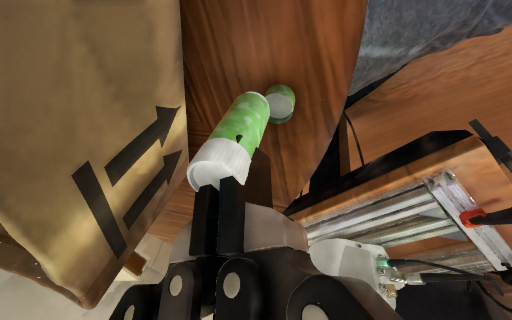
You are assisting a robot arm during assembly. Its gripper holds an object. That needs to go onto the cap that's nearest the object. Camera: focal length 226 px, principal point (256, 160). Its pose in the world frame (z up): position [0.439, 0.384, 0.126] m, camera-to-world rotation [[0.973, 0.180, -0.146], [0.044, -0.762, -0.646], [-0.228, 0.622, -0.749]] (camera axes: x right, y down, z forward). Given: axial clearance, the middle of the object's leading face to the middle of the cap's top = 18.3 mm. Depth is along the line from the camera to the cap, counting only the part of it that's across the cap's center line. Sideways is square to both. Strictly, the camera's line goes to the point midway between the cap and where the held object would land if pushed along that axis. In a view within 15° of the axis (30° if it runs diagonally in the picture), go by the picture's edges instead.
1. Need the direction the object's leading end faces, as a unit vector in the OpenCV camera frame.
[0.22, -0.62, 0.75]

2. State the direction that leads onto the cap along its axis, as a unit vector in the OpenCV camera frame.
[0.23, -0.62, 0.75]

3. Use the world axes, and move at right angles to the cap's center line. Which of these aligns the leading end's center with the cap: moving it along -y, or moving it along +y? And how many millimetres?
-y, 6 mm

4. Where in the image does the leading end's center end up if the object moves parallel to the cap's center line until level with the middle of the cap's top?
(261, 91)

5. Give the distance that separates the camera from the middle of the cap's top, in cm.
13.2 cm

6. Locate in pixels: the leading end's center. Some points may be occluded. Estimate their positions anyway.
(253, 106)

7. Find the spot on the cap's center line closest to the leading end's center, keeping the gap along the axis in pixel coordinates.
(271, 121)

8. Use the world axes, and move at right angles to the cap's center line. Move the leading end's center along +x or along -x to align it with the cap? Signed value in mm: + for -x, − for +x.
-10

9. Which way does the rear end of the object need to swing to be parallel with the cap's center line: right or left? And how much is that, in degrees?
left, 1 deg

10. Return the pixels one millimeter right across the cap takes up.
1.8

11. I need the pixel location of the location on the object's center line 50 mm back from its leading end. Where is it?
(218, 175)

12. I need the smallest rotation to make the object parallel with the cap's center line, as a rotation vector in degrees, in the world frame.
[0, -1, 0]

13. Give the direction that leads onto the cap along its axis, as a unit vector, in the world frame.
[0.00, 0.00, -1.00]

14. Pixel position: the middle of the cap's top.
(277, 105)

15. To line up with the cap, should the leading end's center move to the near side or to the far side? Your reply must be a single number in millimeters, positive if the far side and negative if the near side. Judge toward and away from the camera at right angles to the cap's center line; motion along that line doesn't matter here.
+3

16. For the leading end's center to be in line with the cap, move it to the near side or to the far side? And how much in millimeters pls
far side, 3 mm

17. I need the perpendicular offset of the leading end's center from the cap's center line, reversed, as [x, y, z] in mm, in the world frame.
[9.8, -6.4, 0.0]
